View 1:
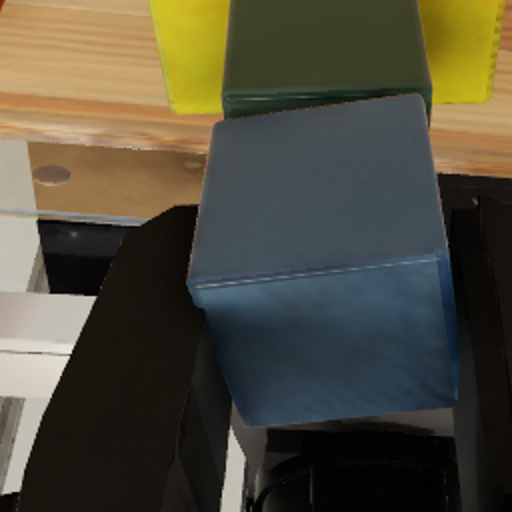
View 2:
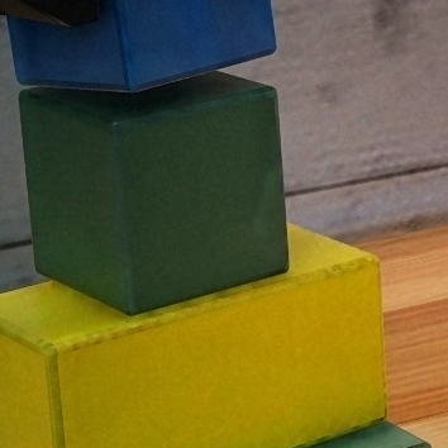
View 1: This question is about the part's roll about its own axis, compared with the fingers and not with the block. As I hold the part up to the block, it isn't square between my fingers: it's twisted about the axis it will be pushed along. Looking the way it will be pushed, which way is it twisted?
Counterclockwise
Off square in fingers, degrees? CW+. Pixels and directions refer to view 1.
-7°
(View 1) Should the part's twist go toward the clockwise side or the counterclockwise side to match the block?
clockwise
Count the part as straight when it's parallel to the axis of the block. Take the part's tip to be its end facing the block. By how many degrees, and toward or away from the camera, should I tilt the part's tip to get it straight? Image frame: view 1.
6 degrees, toward the camera.
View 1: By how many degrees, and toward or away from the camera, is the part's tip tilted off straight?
6 degrees, away from the camera.
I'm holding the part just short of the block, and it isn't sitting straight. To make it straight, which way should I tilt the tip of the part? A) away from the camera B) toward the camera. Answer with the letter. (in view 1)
B
